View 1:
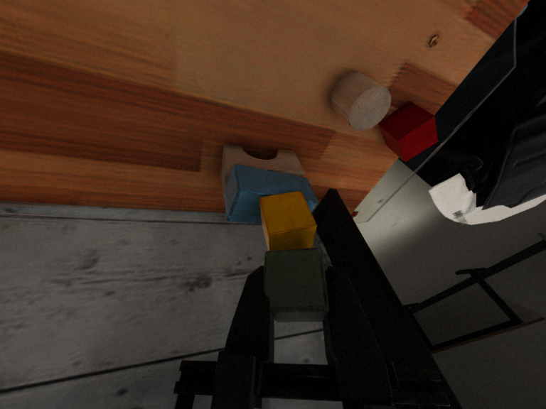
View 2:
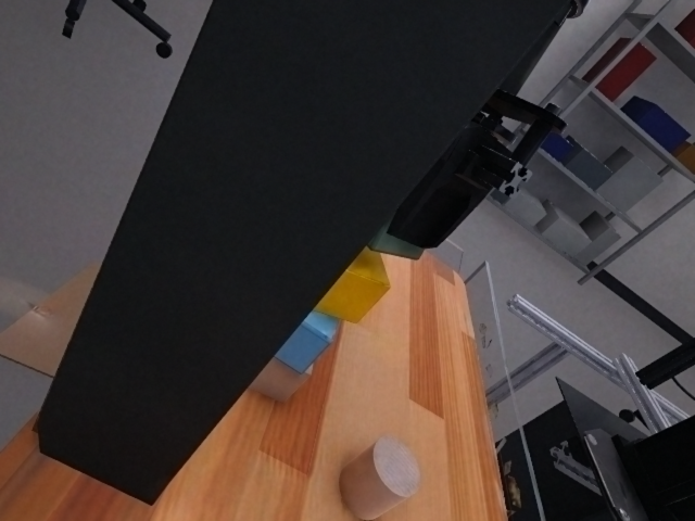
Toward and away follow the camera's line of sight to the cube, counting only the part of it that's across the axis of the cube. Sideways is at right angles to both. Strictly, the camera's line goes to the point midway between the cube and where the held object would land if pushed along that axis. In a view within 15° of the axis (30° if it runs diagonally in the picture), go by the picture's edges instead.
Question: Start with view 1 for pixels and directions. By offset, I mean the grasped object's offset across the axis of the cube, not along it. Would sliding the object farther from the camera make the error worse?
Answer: No

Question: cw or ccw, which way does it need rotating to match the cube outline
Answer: cw

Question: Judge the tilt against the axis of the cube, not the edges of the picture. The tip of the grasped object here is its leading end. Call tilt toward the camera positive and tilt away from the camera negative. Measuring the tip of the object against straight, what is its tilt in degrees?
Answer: +2°

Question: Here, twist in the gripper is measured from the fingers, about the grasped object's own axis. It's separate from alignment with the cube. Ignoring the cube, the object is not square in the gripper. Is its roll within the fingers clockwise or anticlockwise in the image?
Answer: Anticlockwise

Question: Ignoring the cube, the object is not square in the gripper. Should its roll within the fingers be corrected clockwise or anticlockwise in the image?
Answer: Clockwise

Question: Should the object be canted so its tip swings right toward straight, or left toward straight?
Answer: Left
